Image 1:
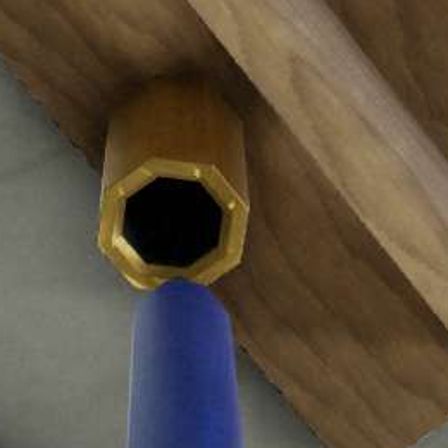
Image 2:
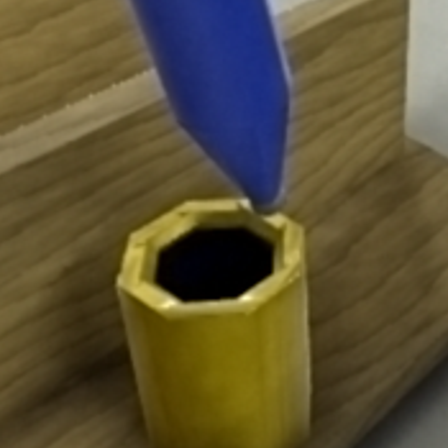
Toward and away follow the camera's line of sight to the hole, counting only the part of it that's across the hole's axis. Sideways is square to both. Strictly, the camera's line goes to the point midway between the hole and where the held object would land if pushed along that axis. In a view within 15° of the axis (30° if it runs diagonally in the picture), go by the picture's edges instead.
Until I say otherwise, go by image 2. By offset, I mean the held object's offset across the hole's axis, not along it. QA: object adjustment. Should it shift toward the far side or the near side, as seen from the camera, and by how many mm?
Near side, 0.9 mm
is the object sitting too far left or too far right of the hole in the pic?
too far right
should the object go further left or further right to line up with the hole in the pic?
further left
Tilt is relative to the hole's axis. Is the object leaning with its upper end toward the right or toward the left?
Its upper end is leaning toward the left.
